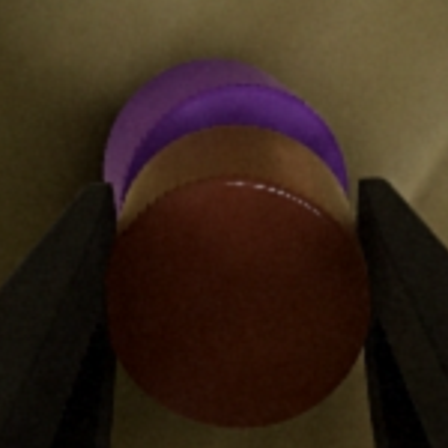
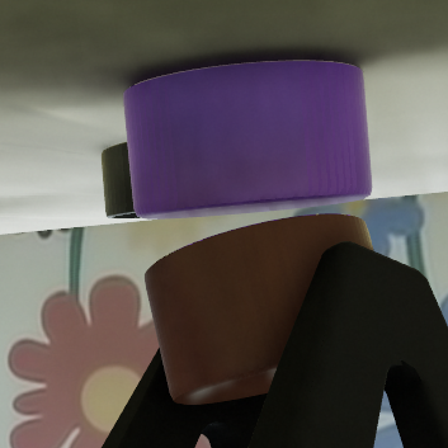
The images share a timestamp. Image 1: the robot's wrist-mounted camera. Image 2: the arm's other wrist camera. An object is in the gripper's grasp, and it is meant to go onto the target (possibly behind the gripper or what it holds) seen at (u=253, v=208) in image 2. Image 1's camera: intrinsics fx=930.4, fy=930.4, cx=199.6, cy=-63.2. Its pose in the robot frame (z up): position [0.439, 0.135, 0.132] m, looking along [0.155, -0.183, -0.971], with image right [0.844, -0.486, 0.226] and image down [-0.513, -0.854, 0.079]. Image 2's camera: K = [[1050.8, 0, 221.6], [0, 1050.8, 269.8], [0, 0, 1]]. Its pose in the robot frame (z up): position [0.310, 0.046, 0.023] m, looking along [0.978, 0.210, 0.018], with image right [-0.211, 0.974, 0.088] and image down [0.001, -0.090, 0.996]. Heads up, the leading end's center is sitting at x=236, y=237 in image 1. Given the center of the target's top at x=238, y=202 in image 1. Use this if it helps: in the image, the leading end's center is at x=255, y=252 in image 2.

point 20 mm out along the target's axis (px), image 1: x=287, y=266
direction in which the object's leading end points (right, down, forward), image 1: [0.04, -0.13, 0.99]
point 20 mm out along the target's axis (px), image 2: x=266, y=359
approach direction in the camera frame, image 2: [-0.09, -1.00, -0.02]
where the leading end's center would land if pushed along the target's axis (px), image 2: x=251, y=208
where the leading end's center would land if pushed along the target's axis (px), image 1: x=224, y=220

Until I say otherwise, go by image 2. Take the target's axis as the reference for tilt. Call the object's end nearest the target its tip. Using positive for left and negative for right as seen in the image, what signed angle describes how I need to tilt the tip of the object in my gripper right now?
-9°

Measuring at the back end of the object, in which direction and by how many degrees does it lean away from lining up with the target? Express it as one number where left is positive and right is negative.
-9°

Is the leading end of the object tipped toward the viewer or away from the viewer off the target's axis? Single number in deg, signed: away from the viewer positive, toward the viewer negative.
13

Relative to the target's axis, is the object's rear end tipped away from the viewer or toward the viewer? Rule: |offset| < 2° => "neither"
toward

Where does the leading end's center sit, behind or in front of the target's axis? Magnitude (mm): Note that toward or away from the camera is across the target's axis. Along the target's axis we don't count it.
in front, 2.9 mm

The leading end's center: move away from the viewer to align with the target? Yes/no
yes

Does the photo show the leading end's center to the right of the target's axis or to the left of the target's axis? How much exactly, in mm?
left, 0.3 mm

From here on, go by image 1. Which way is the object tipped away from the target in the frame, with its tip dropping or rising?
rising

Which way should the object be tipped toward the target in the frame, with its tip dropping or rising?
dropping
